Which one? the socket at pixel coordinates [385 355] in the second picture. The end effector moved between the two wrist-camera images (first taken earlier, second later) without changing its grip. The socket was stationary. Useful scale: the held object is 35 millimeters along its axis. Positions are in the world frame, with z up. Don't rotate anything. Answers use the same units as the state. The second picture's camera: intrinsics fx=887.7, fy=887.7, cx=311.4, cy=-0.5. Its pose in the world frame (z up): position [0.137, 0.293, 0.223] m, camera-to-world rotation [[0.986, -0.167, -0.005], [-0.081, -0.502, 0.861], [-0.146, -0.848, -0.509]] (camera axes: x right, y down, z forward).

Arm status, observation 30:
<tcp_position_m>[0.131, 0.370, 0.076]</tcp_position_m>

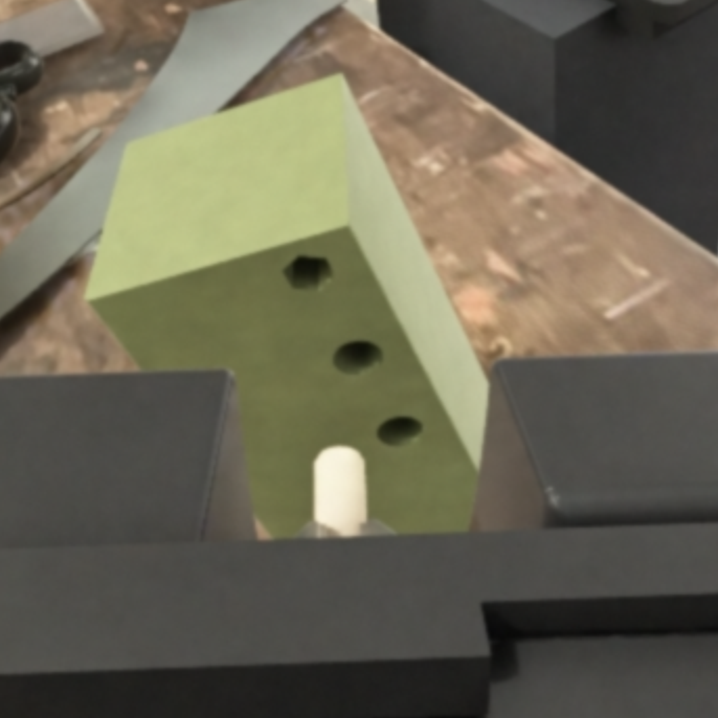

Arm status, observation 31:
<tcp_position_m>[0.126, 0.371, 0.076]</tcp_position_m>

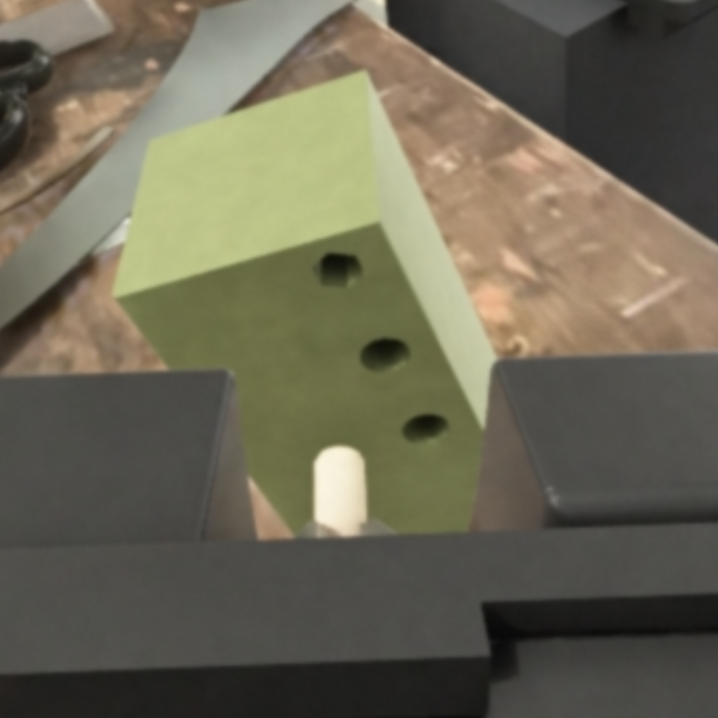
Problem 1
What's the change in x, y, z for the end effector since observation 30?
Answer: [-0.005, 0.001, 0.000]
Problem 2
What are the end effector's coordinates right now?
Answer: [0.126, 0.371, 0.076]
